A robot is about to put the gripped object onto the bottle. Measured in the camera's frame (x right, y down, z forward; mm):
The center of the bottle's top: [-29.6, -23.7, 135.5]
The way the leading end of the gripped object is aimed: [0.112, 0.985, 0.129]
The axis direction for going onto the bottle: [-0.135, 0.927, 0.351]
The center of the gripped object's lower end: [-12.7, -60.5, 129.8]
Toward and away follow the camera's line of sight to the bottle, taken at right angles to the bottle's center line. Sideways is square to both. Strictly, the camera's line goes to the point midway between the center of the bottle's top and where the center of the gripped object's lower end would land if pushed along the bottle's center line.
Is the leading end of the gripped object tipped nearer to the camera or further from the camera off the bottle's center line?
Nearer
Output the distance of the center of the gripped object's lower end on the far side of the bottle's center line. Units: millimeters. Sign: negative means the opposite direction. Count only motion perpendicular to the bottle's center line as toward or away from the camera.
+6
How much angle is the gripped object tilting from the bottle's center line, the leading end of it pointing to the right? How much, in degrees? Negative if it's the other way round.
+12
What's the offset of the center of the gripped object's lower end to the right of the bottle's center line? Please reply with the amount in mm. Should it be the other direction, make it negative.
+13
